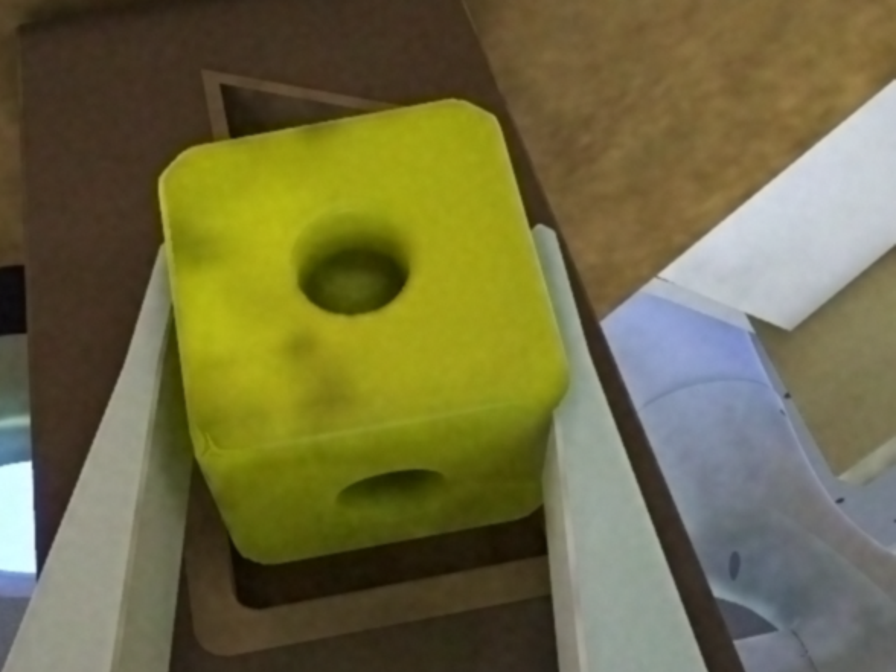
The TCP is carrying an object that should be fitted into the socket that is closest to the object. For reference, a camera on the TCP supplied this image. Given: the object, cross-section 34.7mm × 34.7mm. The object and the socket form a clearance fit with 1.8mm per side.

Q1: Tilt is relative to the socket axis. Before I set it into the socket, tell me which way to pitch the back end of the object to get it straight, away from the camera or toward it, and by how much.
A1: Away from the camera by 13°
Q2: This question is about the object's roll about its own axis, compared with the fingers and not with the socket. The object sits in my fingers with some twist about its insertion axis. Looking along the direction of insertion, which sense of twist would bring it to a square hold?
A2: Clockwise
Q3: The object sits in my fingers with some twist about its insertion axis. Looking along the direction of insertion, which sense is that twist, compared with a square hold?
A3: Counterclockwise
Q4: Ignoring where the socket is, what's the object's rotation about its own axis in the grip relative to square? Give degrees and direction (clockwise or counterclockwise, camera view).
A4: 10° counterclockwise
